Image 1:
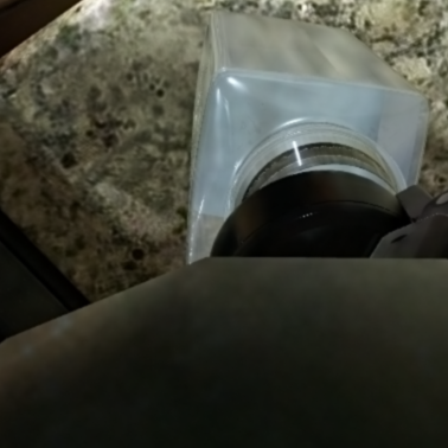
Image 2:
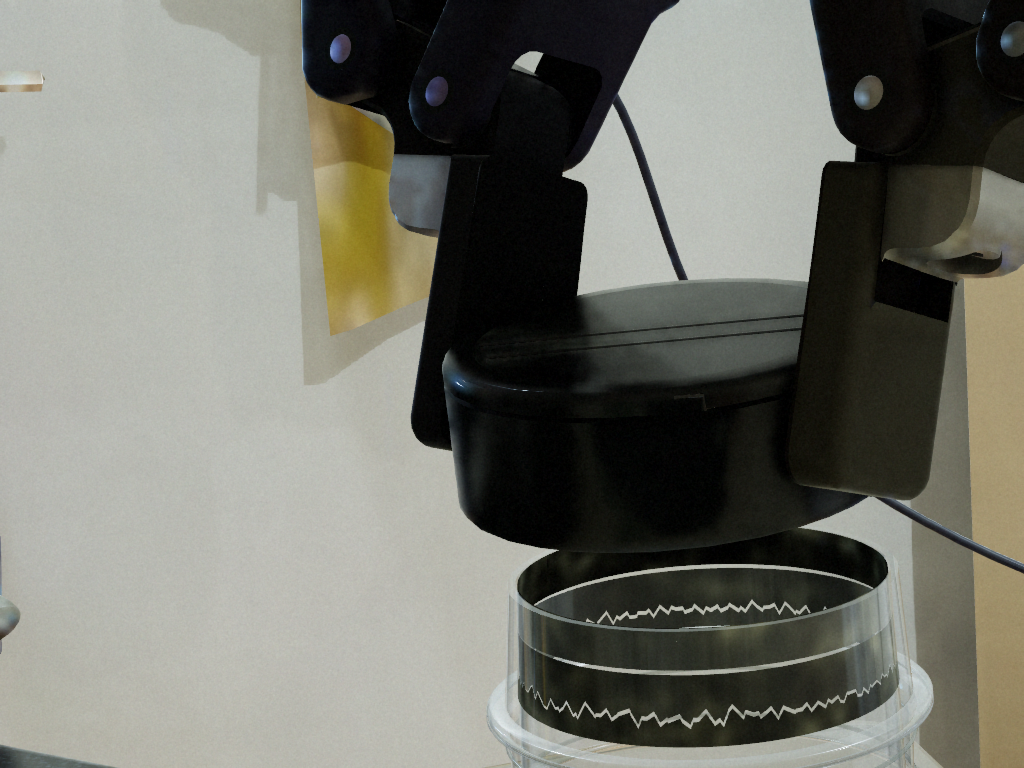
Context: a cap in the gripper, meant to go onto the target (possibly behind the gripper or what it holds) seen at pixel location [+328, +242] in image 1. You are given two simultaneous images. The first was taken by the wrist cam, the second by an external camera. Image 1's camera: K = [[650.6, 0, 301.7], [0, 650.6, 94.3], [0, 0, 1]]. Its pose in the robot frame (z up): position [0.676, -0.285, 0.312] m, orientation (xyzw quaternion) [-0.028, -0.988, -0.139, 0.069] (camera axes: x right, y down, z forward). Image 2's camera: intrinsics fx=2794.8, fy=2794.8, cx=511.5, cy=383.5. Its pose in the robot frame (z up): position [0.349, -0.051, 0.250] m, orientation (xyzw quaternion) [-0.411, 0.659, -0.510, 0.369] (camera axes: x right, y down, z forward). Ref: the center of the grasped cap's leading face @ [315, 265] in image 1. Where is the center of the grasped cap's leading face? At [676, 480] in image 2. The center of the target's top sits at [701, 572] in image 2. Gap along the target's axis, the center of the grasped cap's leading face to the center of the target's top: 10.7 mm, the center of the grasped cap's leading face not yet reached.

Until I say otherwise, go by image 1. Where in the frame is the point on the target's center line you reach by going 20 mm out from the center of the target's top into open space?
[343, 282]
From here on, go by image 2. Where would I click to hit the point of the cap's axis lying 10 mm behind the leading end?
[668, 403]
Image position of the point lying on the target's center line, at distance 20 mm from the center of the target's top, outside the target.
[693, 415]
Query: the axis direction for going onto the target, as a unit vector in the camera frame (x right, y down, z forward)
[0.07, 0.98, 0.21]
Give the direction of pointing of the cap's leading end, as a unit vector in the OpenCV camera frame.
[0.12, 0.96, 0.26]
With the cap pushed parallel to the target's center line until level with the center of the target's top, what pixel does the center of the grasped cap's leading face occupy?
[681, 563]
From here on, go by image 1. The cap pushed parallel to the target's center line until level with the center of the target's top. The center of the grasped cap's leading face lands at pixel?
[308, 244]
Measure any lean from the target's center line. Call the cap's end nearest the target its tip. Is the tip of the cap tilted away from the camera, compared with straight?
No
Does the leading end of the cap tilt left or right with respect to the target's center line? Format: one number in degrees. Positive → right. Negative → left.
-1
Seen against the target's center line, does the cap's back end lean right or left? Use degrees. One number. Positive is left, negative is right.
-1
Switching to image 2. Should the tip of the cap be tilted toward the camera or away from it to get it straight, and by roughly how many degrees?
Toward the camera, 3°
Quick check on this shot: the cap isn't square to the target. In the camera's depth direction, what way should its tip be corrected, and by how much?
Toward the camera, 3°
